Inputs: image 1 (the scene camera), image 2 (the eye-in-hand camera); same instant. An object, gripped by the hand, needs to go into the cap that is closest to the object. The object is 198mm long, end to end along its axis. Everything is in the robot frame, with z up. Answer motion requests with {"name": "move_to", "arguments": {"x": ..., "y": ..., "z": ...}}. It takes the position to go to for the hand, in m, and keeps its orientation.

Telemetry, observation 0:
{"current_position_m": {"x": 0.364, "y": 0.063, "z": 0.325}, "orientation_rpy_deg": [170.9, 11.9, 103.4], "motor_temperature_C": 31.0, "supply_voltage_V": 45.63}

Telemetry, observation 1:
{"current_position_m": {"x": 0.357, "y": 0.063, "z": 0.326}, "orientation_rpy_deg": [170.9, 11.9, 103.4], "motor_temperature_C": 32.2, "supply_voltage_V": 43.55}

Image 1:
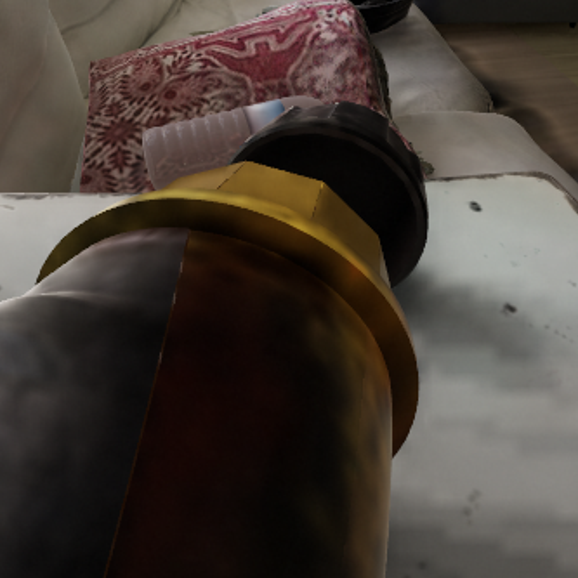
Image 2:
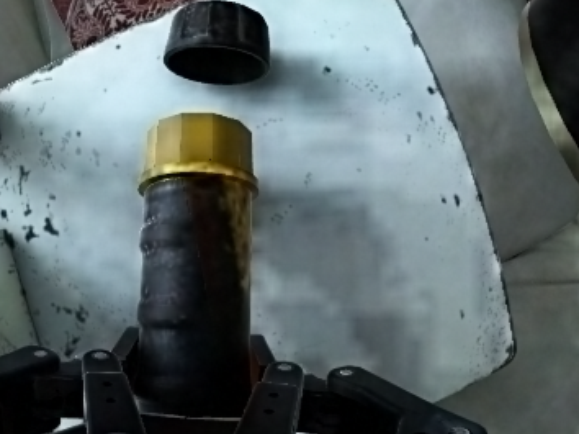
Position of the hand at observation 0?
{"x": 0.364, "y": 0.063, "z": 0.325}
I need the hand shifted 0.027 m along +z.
{"name": "move_to", "arguments": {"x": 0.357, "y": 0.063, "z": 0.353}}
